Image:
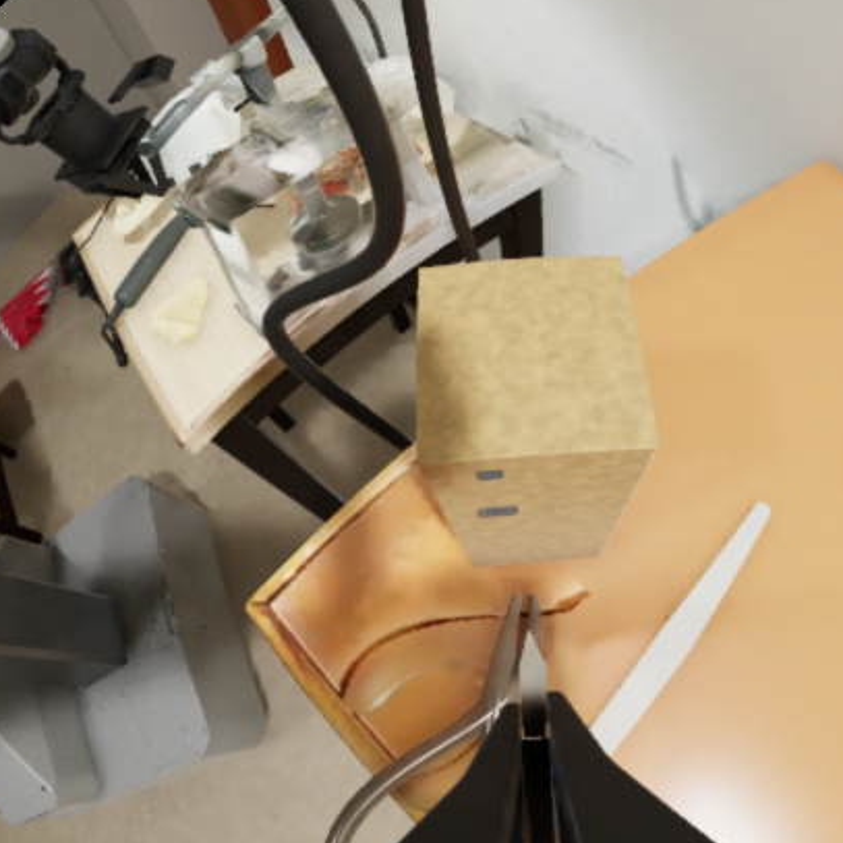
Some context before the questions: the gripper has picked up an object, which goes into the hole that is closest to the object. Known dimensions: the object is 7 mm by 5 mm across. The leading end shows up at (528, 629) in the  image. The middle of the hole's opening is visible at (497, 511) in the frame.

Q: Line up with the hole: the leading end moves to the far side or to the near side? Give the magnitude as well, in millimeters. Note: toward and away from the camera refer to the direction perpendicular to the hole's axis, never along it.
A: 0.3 mm to the near side
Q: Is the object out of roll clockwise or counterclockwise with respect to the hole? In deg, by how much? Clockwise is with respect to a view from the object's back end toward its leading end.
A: Unclear from this view: probably between 15 degrees clockwise and 16 degrees counterclockwise. I'd look again from closer, or from another side.
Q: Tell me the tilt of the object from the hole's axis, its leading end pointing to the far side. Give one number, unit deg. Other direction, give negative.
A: -2
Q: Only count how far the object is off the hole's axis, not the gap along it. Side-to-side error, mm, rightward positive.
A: 4.9 mm
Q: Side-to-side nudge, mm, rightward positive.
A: -4.9 mm
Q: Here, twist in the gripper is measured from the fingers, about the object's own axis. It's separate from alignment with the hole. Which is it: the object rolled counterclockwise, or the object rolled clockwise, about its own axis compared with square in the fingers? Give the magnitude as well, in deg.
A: Hard to tell from this view: probably between 34 degrees clockwise and 4 degrees clockwise. A closer look or another angle would help.
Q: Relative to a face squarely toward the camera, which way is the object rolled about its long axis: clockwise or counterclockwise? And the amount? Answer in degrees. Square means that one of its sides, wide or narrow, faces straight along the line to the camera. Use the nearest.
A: Hard to tell from this view: probably between 32 degrees clockwise and 1 degree clockwise. I'd look again from closer, or from another side.
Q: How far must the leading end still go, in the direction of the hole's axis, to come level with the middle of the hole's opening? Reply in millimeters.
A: 27.4 mm
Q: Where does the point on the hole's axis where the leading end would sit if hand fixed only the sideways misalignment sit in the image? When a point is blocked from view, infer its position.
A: (506, 631)
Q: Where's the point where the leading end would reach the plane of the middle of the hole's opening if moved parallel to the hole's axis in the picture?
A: (519, 510)
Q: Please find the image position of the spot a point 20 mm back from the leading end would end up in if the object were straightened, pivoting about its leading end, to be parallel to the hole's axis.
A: (536, 719)
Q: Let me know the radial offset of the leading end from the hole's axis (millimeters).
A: 4.9
